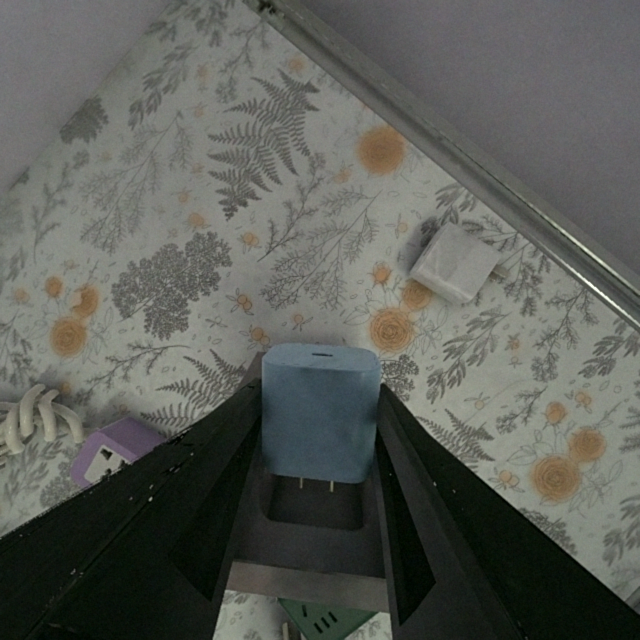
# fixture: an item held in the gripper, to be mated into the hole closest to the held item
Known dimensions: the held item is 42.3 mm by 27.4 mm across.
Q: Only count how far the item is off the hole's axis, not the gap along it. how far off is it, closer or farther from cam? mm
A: closer, 3 mm
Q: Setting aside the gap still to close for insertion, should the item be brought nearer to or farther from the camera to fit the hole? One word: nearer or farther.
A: farther
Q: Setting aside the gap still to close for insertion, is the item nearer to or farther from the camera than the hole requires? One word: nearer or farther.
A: nearer
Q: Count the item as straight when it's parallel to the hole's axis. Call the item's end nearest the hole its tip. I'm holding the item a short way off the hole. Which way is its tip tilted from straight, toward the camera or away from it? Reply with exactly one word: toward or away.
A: toward
